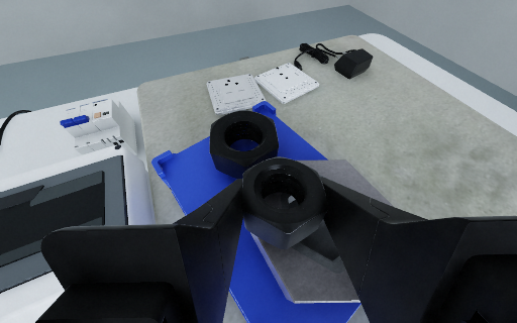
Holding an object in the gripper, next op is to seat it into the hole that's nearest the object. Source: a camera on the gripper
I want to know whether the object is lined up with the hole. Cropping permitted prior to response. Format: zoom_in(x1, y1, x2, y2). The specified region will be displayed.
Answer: zoom_in(170, 33, 460, 323)
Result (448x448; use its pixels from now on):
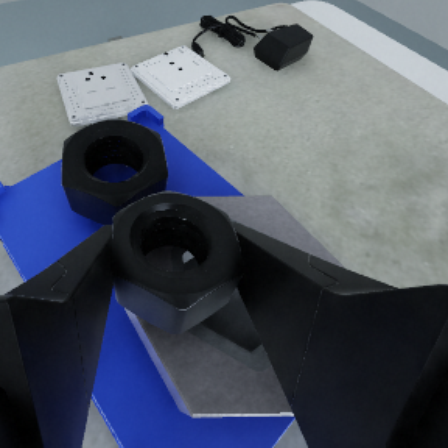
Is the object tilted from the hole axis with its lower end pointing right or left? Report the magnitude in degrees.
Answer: right, 1.2°
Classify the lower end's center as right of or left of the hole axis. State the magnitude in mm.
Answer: left, 29 mm
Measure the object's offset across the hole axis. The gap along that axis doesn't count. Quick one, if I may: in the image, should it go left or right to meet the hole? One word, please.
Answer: right
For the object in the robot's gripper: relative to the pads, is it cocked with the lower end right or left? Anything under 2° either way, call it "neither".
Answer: neither
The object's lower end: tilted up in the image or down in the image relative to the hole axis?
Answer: down
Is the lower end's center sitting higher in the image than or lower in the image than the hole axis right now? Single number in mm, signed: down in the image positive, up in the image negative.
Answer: -2
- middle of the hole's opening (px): (240, 283)
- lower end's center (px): (169, 275)
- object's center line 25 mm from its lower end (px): (174, 239)
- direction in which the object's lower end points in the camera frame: [0.02, 0.67, 0.74]
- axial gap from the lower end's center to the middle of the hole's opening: 4 mm
